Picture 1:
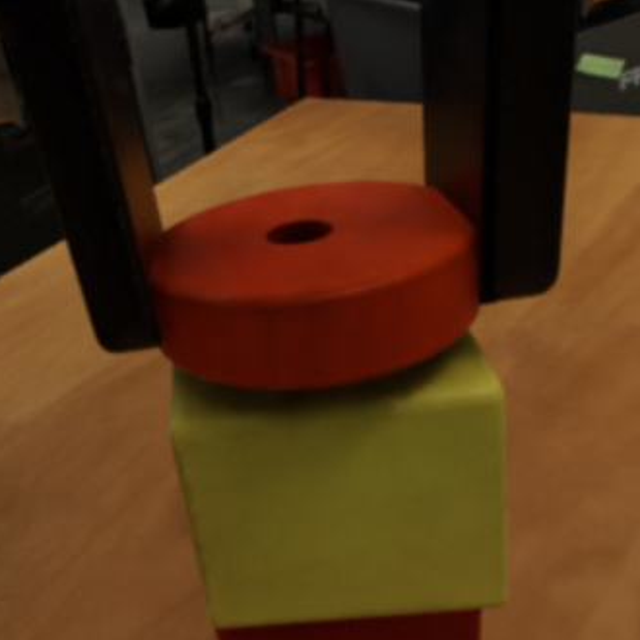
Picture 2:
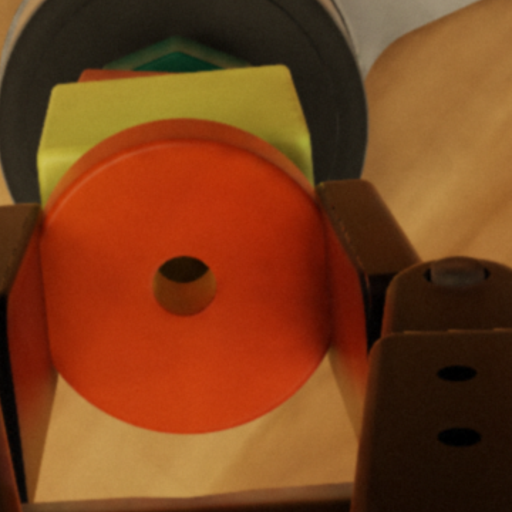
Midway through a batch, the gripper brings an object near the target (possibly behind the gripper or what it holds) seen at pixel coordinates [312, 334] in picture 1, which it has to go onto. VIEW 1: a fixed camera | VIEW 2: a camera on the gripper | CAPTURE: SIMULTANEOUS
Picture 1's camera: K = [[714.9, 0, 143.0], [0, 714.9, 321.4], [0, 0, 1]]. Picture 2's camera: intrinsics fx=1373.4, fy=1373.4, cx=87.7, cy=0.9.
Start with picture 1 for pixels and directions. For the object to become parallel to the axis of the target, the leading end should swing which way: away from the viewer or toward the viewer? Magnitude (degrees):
Away, 8°
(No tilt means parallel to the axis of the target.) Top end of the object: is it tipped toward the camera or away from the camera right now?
away
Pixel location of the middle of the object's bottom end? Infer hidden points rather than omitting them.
[308, 312]
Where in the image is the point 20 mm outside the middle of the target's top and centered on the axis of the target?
[294, 177]
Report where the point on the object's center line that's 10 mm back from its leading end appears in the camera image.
[298, 230]
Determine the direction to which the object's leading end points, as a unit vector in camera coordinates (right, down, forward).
[0.20, 0.89, 0.41]
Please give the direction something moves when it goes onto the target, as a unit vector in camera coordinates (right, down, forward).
[0.22, 0.82, 0.53]
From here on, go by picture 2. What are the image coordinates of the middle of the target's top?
[182, 251]
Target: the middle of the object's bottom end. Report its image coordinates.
[183, 258]
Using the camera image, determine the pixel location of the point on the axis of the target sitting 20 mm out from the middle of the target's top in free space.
[183, 293]
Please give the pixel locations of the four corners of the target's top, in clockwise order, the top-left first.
[35, 151], [310, 127], [329, 351], [56, 371]
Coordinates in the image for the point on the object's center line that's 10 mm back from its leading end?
[184, 291]
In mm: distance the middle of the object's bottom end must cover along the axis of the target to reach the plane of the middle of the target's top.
3.0 mm
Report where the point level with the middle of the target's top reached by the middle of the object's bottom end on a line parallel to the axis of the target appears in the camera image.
[183, 253]
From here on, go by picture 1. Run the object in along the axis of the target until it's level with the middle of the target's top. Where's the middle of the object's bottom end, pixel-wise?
[311, 333]
